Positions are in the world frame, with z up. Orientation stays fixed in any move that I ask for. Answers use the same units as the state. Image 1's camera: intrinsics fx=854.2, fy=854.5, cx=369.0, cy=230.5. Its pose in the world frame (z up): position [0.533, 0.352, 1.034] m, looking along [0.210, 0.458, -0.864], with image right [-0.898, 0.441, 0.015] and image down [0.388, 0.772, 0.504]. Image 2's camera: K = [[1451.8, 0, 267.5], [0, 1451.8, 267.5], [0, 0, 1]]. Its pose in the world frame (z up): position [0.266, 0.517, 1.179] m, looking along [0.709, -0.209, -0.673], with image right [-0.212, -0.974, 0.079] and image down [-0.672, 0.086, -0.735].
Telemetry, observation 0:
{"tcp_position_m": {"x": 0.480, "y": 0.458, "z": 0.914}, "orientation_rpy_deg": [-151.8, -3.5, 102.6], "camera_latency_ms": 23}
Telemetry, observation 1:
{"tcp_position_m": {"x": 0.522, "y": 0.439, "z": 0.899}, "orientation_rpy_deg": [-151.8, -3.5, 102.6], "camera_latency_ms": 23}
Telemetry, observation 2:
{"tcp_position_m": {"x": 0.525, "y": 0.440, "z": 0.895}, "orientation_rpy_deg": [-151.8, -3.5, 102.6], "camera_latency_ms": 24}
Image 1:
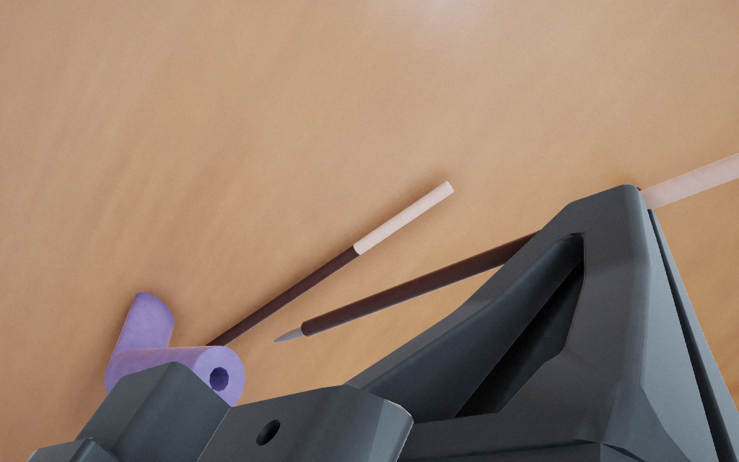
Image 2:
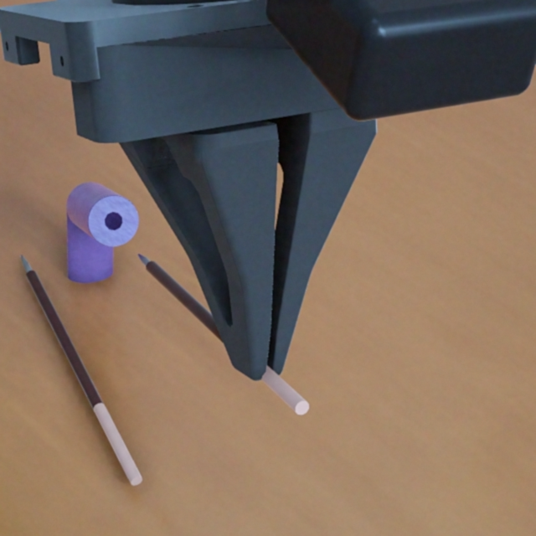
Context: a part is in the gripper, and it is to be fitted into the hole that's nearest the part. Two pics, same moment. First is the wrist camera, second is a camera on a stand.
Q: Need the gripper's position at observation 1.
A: {"x": 0.522, "y": 0.439, "z": 0.899}
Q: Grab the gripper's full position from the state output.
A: {"x": 0.525, "y": 0.440, "z": 0.895}
